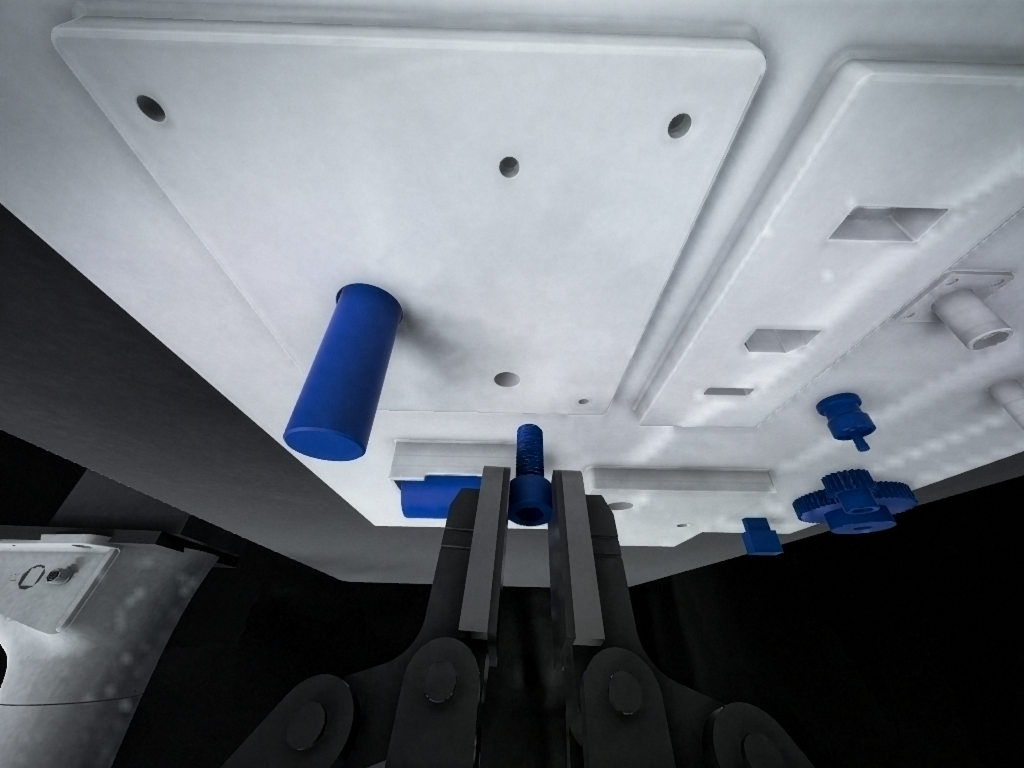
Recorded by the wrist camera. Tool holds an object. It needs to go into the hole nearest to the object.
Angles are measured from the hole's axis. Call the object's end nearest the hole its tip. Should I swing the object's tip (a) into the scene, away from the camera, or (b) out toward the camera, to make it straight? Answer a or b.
b

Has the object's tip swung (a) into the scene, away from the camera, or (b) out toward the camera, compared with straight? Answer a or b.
a

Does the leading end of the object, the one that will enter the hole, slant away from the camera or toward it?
away

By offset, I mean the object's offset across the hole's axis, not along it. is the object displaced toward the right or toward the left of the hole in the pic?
toward the right

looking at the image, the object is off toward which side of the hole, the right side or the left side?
the right side
